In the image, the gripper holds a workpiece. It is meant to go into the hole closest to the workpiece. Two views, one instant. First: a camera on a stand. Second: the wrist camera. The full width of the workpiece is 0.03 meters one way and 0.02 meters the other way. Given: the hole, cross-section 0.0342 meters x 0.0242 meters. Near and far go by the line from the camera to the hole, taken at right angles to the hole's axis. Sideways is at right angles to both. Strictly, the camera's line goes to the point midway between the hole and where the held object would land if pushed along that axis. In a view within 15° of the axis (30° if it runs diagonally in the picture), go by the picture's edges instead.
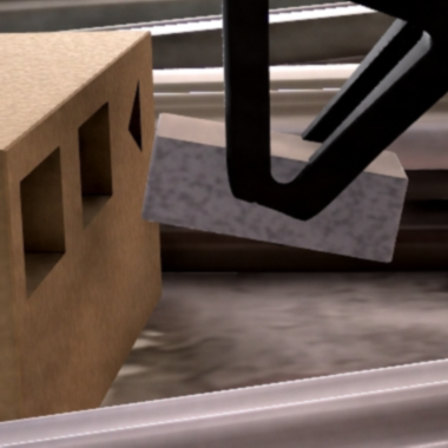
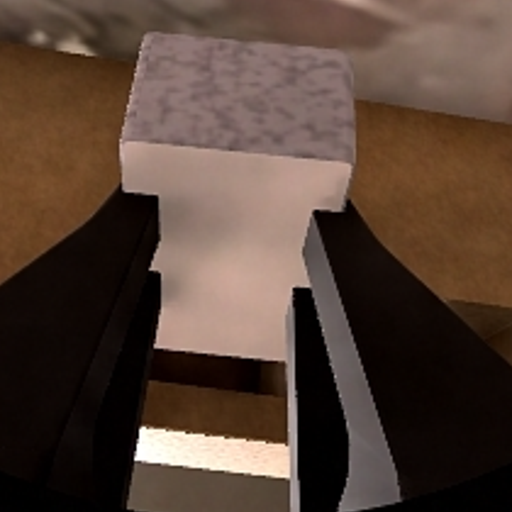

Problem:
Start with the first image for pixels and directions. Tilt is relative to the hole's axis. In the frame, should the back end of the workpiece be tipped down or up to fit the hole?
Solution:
up

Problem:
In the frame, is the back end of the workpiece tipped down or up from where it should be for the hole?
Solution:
down

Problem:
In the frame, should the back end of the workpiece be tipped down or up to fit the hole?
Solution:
up

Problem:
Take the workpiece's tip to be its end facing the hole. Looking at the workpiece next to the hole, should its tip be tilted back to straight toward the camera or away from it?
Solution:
Its tip should be tilted back away from the camera.
